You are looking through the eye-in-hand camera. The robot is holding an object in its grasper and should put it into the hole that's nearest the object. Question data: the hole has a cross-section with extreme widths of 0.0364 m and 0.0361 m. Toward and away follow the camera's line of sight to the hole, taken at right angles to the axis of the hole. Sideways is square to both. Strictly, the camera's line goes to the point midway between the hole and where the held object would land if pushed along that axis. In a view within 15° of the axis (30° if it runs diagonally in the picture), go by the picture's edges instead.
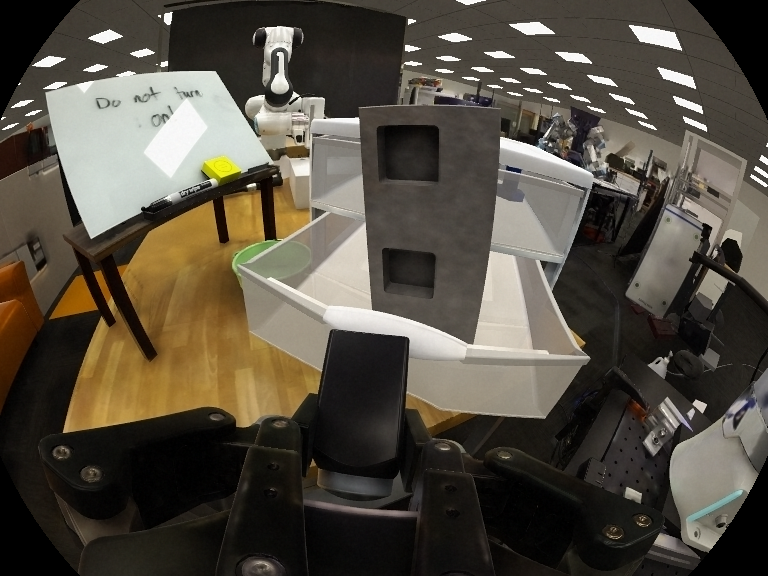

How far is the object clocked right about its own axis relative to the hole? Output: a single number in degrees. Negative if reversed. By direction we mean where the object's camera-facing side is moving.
6.4
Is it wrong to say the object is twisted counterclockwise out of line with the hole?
Yes
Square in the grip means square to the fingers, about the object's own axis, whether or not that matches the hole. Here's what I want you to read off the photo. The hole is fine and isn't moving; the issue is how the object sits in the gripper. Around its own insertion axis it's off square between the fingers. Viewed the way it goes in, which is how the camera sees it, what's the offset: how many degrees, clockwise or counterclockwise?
7.6 degrees counterclockwise
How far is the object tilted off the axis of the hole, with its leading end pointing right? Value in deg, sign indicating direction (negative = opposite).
-16.9
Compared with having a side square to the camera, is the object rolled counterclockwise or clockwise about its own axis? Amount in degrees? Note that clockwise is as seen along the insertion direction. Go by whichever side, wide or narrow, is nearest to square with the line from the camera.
counterclockwise, 6.1°
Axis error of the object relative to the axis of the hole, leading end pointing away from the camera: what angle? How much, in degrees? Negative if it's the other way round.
-16.7
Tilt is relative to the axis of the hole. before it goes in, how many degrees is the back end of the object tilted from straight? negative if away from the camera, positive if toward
-16.7°
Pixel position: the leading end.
(370, 348)
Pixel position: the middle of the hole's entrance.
(408, 274)
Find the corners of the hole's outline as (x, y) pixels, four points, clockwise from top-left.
(381, 247), (435, 253), (433, 299), (383, 292)
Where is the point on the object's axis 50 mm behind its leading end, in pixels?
(355, 452)
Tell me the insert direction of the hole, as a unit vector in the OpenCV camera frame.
[0.31, -0.52, 0.80]
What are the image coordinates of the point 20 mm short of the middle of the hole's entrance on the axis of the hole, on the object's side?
(400, 289)
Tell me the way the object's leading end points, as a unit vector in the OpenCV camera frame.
[0.11, -0.81, 0.58]
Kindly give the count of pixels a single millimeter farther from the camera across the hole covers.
1.2
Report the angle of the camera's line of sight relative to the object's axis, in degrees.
66.7°
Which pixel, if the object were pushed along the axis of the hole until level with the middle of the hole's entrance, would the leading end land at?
(408, 274)
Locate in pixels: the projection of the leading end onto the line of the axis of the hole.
(370, 348)
